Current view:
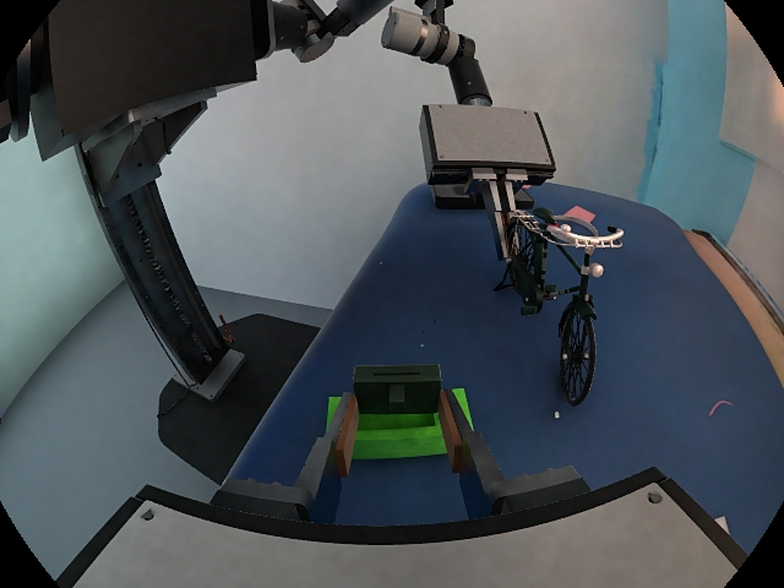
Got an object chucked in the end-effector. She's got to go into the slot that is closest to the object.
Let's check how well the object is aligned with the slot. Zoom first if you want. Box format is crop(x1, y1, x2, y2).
crop(320, 320, 490, 490)
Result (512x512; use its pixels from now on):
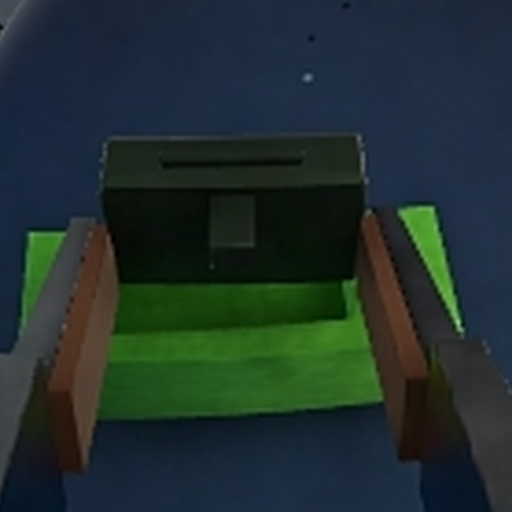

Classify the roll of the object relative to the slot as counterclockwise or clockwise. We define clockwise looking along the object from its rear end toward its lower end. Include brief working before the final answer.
Across its lower end, its midline runs from (119, 254) to (353, 251)
Matched to the slot, that would run from (119, 260) to (353, 245)
So it's rolled about 3° clockwise
Final answer: clockwise

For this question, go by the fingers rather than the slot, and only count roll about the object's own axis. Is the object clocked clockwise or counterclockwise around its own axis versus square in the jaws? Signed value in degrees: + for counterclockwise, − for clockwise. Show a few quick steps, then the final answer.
Across its lower end, its midline runs from (119, 254) to (353, 251)
Square in the fingers, that would run from (119, 257) to (353, 248)
So it's rolled about 2° clockwise
Final answer: -2

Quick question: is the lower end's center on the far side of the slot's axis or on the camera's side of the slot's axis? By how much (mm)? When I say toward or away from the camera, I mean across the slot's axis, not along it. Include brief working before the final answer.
Lower end at (236, 254), slot at (226, 287)
Gap along the axis ≈ 8.8 mm
Pushed straight in, it lands at (237, 277)
Its miss has a component of 9.3 px away from the camera
Scale that way ≈ 4.55 px/mm
Offset = 9.3 / 4.55 = 2.0 mm
Final answer: far side, 2.0 mm

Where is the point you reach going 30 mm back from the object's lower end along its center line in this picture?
(231, 156)

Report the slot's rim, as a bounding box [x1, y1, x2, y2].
[101, 238, 356, 334]

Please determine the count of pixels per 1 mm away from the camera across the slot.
4.6

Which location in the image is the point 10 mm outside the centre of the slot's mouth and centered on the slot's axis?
(224, 261)
